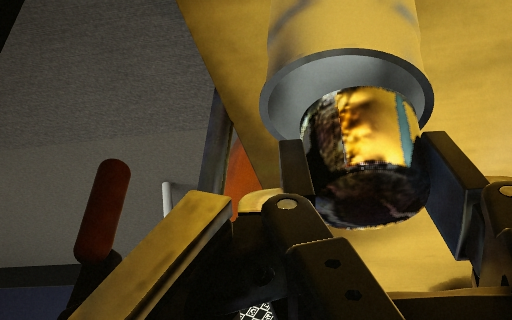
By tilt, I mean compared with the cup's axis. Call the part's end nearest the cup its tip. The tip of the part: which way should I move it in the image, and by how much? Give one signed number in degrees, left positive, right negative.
-3°
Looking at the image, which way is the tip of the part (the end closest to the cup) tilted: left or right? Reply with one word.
left
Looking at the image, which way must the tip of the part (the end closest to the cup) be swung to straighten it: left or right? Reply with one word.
right
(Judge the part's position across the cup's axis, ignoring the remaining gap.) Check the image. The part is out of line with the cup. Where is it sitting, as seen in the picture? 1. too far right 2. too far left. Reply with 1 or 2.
1
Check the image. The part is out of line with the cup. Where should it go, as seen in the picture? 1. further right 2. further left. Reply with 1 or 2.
2
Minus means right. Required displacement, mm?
4 mm
